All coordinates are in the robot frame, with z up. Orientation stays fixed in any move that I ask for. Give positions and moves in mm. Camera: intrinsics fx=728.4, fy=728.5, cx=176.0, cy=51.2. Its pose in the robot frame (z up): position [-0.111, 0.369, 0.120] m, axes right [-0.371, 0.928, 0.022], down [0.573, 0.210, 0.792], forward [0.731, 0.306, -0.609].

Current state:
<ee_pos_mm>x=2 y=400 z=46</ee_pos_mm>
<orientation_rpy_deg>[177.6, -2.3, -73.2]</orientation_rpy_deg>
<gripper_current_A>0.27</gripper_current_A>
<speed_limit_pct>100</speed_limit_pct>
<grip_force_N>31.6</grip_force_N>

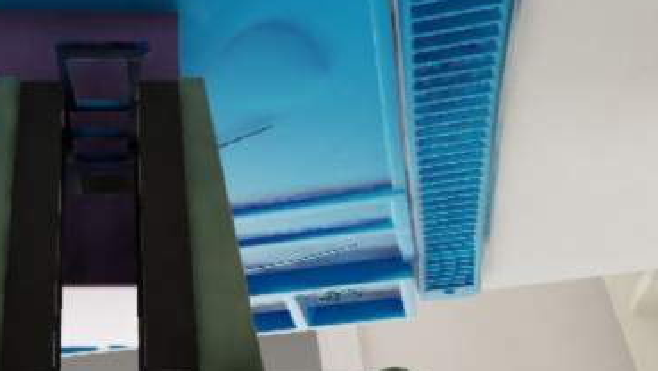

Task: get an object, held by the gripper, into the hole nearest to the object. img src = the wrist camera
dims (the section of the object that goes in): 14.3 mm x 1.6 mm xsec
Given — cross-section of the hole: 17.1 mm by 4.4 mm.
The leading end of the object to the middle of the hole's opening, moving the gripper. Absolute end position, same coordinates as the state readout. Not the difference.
x=3 y=404 z=51
